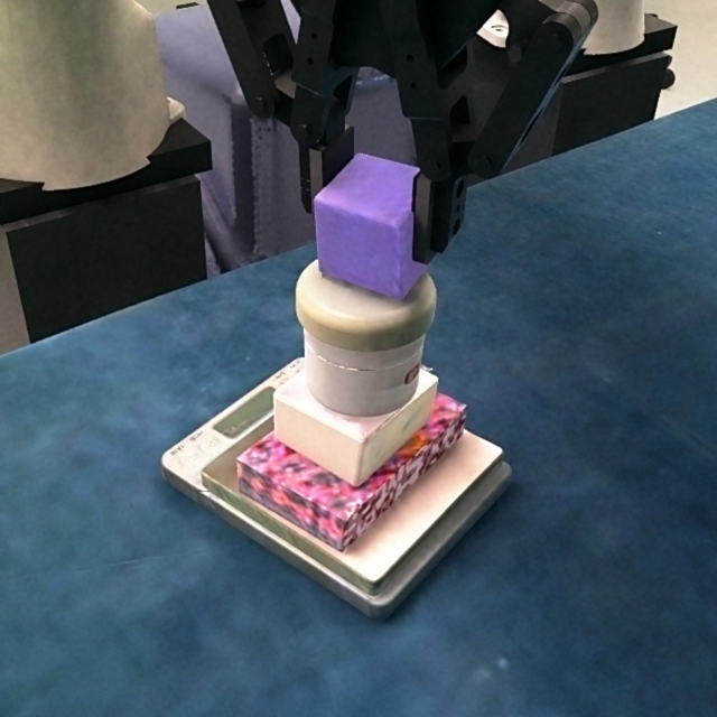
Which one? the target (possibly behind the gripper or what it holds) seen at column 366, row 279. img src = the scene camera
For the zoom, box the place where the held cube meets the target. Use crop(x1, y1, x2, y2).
crop(250, 110, 490, 350)
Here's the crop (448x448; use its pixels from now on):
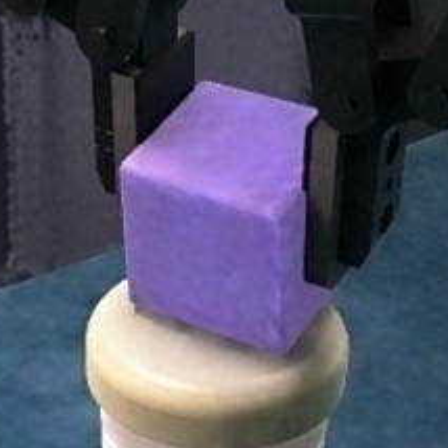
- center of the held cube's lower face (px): [242, 283]
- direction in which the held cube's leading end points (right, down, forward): [0.02, 0.71, 0.70]
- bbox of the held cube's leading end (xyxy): [122, 213, 359, 359]
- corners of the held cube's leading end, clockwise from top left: [201, 213], [359, 259], [287, 359], [122, 307]
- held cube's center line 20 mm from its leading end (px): [241, 206]
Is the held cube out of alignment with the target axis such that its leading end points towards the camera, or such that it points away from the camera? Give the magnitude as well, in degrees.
7 degrees away
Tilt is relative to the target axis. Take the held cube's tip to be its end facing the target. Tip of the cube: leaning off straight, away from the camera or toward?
Away
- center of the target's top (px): [218, 317]
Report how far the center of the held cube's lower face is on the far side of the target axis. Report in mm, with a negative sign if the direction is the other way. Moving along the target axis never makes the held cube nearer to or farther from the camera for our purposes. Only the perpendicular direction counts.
+9
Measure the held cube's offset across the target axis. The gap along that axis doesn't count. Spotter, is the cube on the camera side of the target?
No
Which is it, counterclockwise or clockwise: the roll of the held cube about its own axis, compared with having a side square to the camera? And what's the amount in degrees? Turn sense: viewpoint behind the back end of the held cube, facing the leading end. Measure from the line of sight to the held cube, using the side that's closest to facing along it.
27 degrees clockwise
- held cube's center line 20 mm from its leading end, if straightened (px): [247, 200]
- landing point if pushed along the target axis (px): [241, 295]
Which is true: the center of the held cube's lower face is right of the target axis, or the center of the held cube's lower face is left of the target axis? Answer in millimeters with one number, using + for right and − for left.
+5
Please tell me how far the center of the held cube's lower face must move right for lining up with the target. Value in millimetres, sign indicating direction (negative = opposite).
-5
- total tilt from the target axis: 7 degrees
